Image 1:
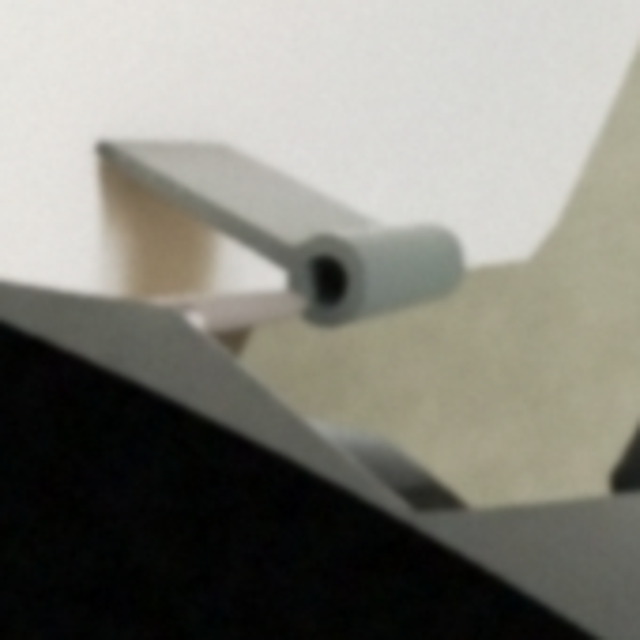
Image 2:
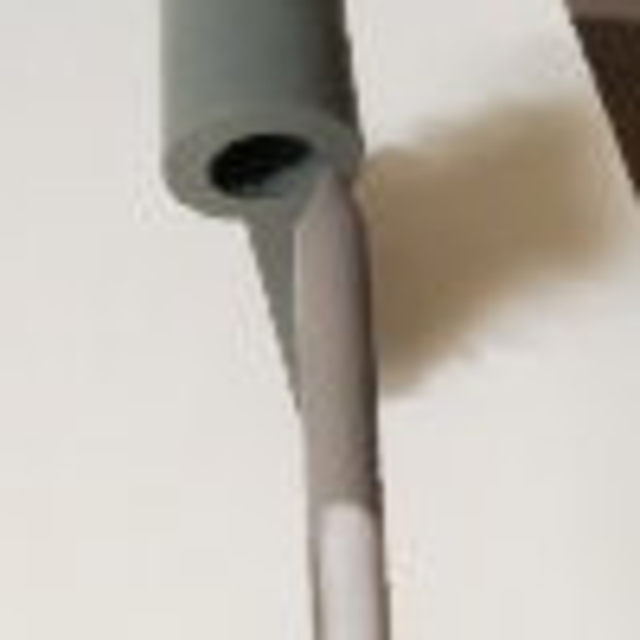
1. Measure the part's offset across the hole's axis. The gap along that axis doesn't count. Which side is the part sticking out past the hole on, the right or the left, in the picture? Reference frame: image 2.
right

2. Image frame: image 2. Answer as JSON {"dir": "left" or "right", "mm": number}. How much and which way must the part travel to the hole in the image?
{"dir": "left", "mm": 5.8}

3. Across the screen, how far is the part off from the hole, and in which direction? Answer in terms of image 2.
5.8 mm to the right

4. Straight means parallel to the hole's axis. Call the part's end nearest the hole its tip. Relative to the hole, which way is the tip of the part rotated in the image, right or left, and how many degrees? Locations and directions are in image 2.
Right, 3 degrees

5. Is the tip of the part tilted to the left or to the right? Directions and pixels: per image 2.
The tip is tilted to the right.

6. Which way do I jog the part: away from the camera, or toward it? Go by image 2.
toward
